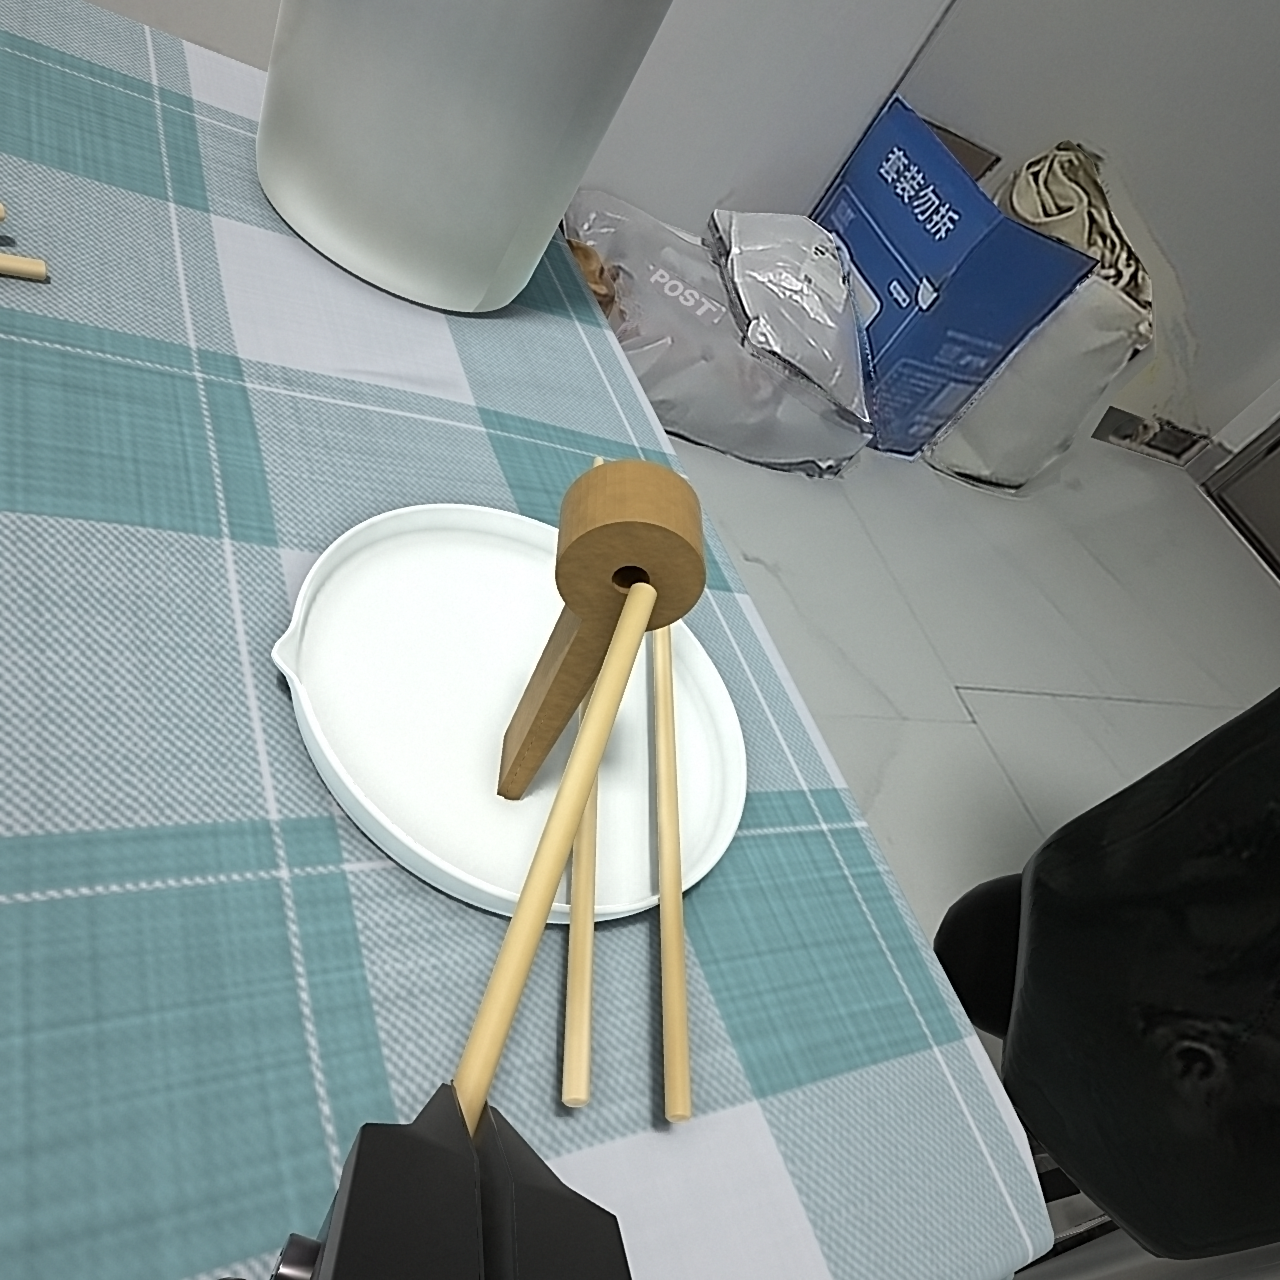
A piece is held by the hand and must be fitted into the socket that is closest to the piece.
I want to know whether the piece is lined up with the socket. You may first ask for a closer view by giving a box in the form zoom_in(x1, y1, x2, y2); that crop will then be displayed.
zoom_in(570, 520, 740, 690)
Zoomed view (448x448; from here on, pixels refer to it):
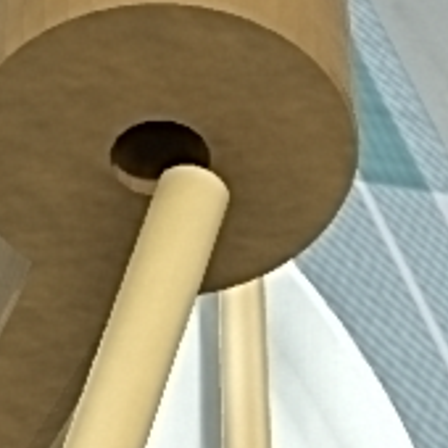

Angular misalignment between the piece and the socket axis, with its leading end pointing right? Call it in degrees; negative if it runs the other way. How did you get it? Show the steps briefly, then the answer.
Leading end at (196, 183)
10 mm back along its center line: (155, 300)
If it were straight, that would be at (197, 284)
The difference has a component of 42.1 px left
At about 15.08 px/mm, that's 42.1 / 15.08 = 2.8 mm
Its back end leans asin(2.8 / 10) = 16° that way, so its leading end points right
Answer: 16

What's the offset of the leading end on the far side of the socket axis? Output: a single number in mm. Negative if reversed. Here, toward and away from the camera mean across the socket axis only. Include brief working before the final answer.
Leading end at (196, 183), socket at (159, 158)
Gap along the axis ≈ 2.1 mm
Pushed straight in, it lands at (196, 162)
Its miss has a component of 4.4 px away from the camera
Scale that way ≈ 10.83 px/mm
Offset = 4.4 / 10.83 = 0.4 mm
Answer: 0.4

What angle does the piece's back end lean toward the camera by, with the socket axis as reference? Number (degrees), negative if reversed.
-12

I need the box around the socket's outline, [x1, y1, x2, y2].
[109, 120, 210, 195]

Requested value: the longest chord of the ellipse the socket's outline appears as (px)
101

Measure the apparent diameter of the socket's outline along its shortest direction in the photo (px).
75

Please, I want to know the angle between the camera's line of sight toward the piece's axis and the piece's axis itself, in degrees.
56

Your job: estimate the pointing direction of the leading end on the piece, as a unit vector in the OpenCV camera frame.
[0.27, -0.81, 0.52]
